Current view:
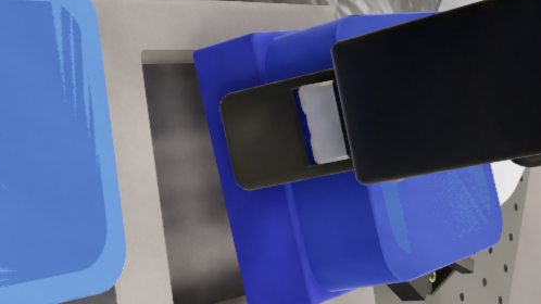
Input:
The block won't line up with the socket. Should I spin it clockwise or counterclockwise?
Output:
Spin it 2.4° clockwise.

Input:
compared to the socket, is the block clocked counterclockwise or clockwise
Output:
counterclockwise

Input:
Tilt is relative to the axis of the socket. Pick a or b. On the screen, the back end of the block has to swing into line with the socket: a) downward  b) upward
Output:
a

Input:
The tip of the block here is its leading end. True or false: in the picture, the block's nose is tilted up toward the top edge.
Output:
False

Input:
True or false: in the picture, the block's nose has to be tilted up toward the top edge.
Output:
True

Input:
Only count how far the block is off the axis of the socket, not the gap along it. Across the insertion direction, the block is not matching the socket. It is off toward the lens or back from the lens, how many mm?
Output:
Back from the lens, 13.1 mm.

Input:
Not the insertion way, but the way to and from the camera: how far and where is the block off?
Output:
13.1 mm too far from the camera

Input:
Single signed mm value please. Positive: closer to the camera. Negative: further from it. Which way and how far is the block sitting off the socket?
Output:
-13.1

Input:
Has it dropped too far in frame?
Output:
No

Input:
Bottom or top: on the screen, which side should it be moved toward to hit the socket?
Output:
bottom
